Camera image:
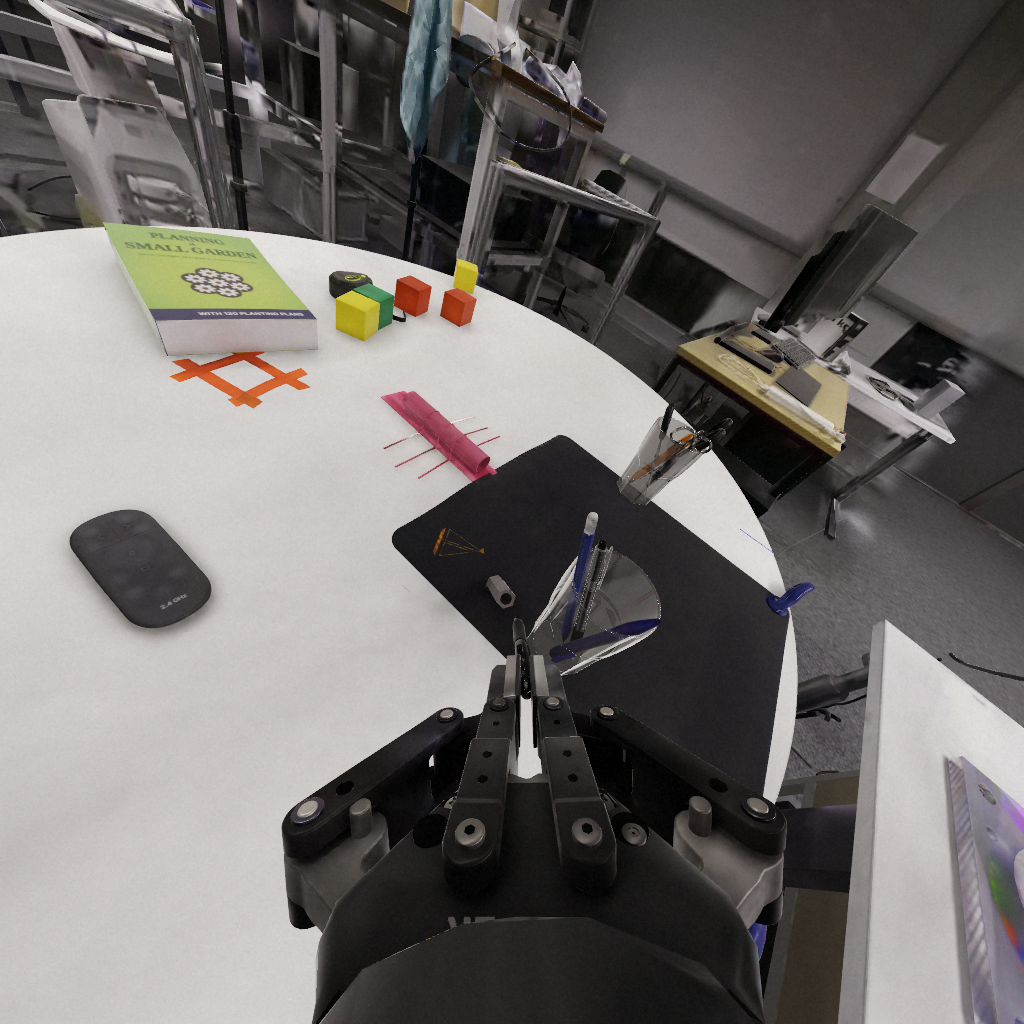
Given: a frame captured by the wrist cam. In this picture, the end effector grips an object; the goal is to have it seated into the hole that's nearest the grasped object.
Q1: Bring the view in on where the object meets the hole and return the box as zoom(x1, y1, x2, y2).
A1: zoom(460, 550, 560, 650)
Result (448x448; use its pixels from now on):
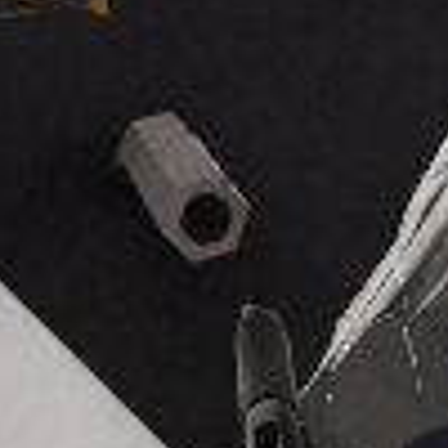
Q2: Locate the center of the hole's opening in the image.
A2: (206, 218)
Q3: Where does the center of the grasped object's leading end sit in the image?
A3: (255, 294)
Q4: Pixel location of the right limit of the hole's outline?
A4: (232, 217)
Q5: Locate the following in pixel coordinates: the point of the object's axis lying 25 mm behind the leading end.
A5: (261, 335)
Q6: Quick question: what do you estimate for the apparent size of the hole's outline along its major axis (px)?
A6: 53
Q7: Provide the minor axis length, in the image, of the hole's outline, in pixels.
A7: 50
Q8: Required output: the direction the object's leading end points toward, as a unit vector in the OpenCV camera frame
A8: [-0.02, 0.01, 1.00]
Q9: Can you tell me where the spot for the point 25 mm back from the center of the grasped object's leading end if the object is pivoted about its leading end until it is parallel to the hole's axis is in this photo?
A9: (288, 343)
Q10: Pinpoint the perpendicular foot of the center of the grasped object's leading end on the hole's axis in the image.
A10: (236, 263)
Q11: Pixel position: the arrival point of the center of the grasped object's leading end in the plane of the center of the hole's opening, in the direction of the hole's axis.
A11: (223, 247)
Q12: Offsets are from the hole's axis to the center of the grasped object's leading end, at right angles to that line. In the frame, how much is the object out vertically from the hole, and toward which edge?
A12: 6 mm, toward the bottom edge
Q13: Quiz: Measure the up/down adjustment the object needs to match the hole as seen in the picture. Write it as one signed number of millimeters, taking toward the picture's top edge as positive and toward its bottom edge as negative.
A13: +6 mm
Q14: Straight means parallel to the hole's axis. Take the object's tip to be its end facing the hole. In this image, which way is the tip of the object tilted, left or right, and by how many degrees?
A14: Right, 11 degrees
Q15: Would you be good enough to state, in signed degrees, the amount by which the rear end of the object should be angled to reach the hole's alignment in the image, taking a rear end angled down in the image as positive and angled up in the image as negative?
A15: +3°
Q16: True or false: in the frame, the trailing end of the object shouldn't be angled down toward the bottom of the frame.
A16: False
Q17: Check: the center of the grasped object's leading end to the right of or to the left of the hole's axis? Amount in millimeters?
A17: 4 mm right
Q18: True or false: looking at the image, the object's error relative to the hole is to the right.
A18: True
